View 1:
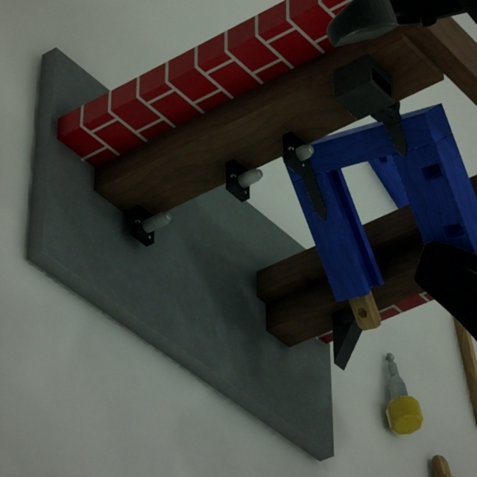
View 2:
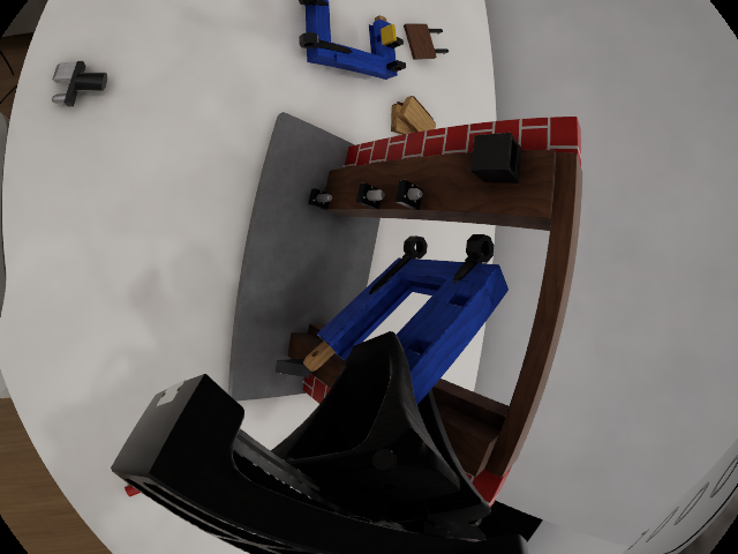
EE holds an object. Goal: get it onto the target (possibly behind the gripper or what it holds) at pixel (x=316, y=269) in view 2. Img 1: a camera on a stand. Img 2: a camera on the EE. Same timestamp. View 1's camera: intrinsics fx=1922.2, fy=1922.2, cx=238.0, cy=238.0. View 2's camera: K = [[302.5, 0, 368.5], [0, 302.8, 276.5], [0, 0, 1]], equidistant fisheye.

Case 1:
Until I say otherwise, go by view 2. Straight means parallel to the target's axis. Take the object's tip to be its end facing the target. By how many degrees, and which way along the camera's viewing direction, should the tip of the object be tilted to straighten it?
13.8° toward the camera
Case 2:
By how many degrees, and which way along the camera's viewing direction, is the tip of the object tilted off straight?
13.8° away from the camera
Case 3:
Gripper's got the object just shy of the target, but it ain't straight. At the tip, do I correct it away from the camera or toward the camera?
Toward
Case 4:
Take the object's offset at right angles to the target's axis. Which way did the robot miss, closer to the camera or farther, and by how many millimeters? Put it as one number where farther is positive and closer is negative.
+4.1 mm
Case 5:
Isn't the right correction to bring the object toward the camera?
Yes
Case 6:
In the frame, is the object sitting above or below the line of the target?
Below
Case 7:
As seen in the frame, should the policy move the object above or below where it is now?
Above
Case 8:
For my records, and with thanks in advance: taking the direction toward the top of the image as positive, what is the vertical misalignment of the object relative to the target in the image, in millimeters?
-12.2 mm
